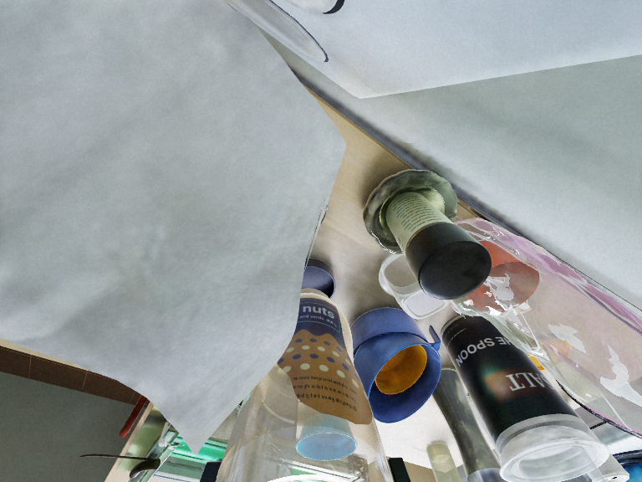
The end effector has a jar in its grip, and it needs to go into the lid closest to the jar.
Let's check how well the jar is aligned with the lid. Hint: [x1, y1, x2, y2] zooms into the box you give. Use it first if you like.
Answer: [90, 102, 470, 482]
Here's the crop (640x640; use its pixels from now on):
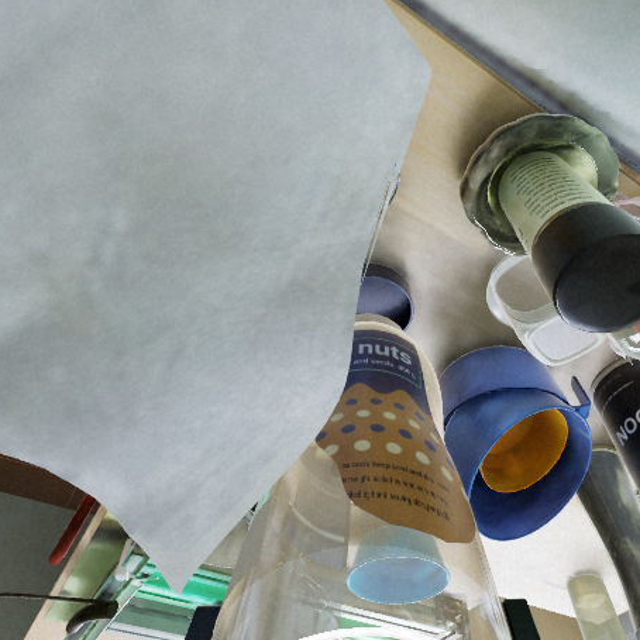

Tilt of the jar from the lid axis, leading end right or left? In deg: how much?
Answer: 0°

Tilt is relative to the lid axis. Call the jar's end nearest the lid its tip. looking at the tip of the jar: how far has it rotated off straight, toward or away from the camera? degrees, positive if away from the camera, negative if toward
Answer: +20°

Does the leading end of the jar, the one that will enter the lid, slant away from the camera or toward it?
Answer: away

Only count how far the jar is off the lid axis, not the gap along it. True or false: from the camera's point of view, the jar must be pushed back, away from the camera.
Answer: False

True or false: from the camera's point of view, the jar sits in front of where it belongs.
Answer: False

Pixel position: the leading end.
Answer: (367, 355)

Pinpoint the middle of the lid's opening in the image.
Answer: (369, 312)

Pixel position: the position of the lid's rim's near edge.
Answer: (370, 277)

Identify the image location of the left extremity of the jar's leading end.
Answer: (322, 354)

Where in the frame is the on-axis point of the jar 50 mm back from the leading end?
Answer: (366, 393)

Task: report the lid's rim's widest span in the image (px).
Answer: 85 px

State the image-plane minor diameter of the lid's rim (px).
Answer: 66 px

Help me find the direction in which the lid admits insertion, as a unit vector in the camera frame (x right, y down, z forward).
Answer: [-0.02, -0.49, 0.87]

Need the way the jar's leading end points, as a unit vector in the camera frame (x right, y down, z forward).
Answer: [-0.04, -0.15, 0.99]

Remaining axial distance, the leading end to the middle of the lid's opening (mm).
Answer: 26.5 mm

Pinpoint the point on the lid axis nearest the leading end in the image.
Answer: (368, 338)

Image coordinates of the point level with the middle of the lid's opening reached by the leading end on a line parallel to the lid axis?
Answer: (367, 328)
